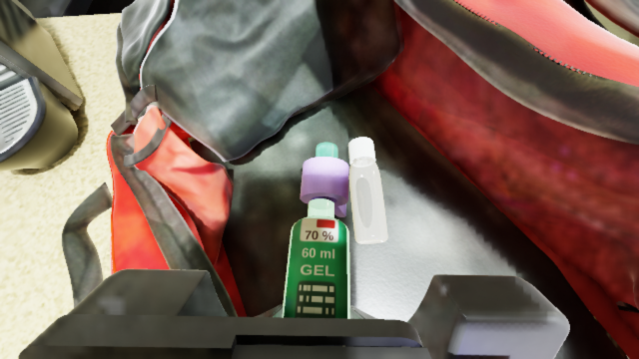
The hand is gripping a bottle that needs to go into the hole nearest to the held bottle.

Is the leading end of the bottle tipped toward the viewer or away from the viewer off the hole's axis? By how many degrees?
away, 9°
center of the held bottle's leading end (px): [321, 204]
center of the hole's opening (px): [324, 200]
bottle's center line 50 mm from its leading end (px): [318, 277]
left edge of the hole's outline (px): [311, 199]
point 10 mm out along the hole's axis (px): [323, 213]
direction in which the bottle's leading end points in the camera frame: [0.05, -0.86, 0.51]
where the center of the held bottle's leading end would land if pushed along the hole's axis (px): [321, 198]
